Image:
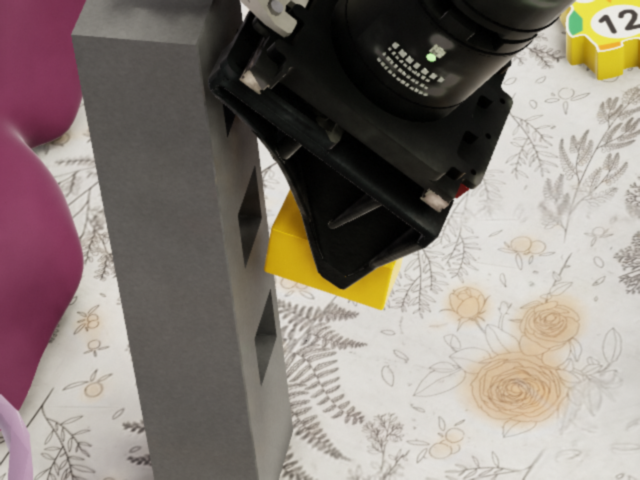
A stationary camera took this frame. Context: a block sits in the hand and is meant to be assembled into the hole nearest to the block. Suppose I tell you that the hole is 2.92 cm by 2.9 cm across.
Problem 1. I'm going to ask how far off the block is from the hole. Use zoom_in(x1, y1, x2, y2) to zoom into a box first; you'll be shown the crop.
zoom_in(210, 100, 450, 340)
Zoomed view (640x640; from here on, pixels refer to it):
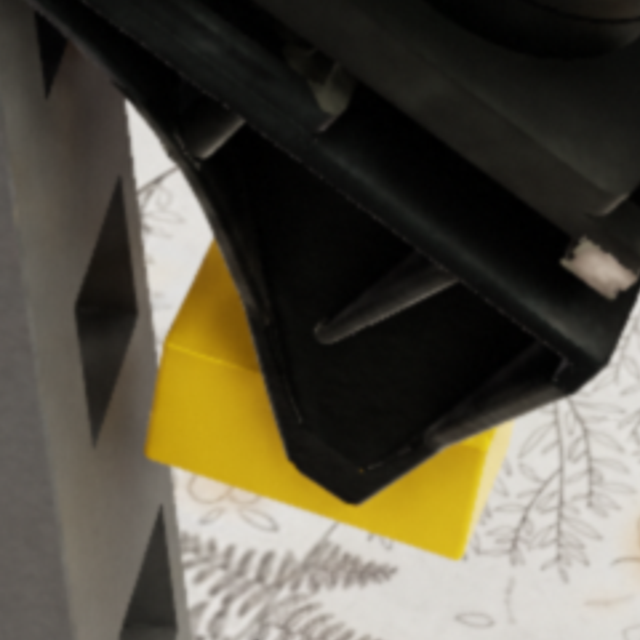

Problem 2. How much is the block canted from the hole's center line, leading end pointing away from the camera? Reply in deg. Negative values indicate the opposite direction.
-5

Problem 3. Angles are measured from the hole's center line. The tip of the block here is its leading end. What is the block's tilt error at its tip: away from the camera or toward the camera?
The tip is off by 5° toward the camera.

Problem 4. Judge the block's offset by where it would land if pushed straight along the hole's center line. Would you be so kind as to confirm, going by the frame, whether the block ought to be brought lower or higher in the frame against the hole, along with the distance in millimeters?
Higher, 4 mm

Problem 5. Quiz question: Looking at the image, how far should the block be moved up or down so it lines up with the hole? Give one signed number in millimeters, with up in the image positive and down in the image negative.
+4 mm
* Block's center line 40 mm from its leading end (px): (435, 428)

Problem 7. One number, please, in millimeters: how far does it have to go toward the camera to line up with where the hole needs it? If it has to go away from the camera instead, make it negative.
+7 mm

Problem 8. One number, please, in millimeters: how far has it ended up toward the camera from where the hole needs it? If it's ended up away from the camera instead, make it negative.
-7 mm
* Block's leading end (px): (178, 343)

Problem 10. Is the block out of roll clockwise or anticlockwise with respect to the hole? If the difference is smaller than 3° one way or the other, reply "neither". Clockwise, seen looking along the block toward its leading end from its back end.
neither
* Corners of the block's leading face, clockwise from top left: (215, 228), (194, 345), (141, 458), (161, 341)
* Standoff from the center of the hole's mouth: 10 mm
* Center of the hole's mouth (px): (106, 311)
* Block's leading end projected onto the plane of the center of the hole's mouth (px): (114, 337)
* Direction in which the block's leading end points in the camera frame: [-0.94, -0.31, 0.12]
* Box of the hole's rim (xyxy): [74, 171, 138, 451]
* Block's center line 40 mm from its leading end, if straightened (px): (444, 369)
